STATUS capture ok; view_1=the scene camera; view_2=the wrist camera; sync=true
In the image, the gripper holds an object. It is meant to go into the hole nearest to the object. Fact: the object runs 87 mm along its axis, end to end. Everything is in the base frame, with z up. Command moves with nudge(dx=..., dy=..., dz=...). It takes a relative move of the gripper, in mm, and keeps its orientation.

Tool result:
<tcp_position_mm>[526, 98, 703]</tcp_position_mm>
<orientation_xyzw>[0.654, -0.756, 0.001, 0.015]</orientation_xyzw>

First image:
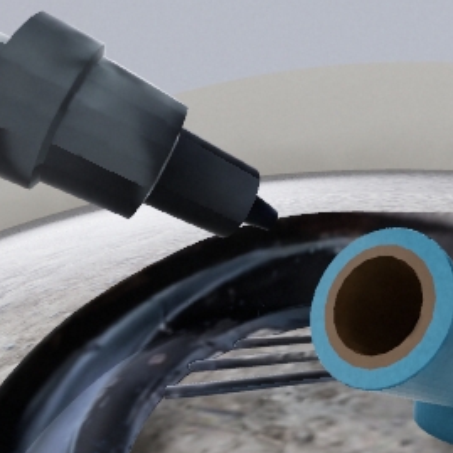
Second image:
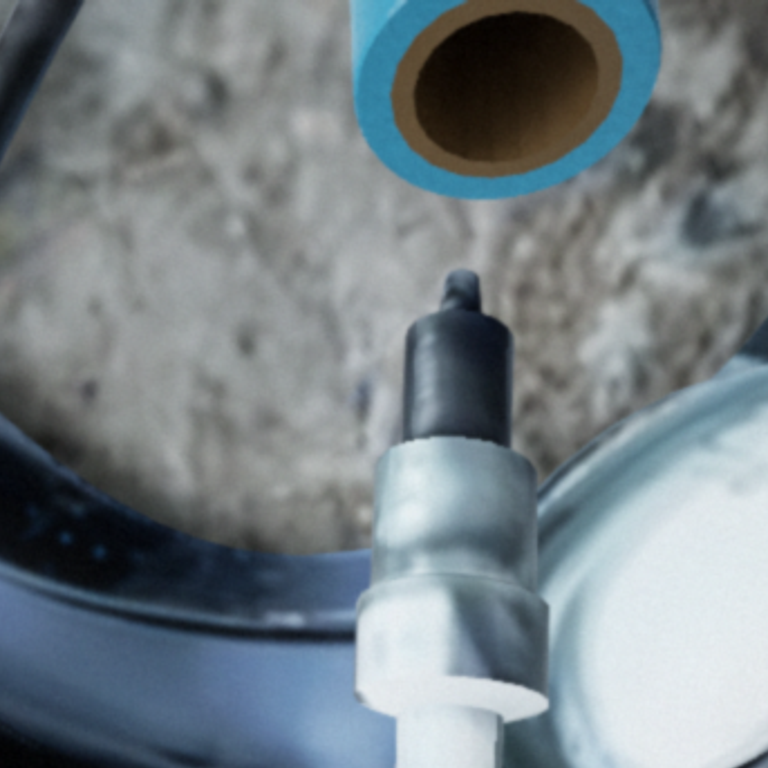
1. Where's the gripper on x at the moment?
526

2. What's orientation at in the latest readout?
[0.654, -0.756, 0.001, 0.015]
